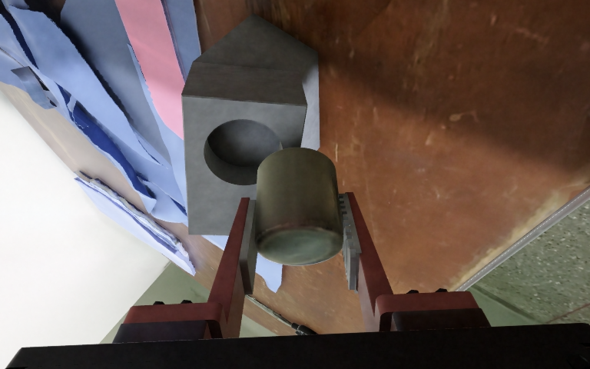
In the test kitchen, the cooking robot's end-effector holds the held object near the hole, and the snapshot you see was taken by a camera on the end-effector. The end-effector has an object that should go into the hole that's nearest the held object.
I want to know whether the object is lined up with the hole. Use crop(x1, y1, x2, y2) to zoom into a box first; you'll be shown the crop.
crop(170, 20, 480, 330)
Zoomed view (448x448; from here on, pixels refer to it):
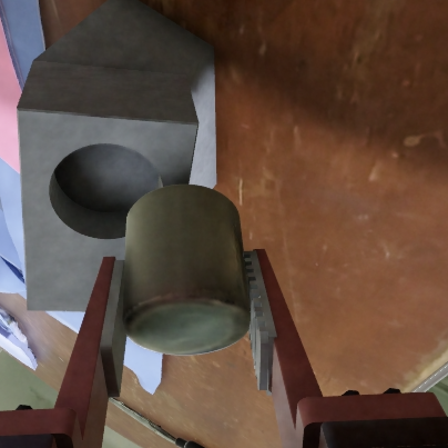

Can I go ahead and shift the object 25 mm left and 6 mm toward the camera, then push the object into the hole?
Not yet. Tilt the object's tail end 4 degrees right and 15 degrees toward the camera, pivoting on its leading end. Then make that move, and slide it straight in.
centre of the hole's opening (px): [106, 194]
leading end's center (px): [183, 220]
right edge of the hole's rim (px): [163, 190]
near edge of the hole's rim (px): [100, 143]
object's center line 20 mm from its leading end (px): [184, 269]
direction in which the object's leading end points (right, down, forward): [-0.03, -0.79, 0.61]
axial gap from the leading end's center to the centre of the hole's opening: 9 mm
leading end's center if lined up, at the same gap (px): [106, 210]
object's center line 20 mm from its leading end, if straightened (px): [189, 258]
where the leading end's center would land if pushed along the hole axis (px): [180, 204]
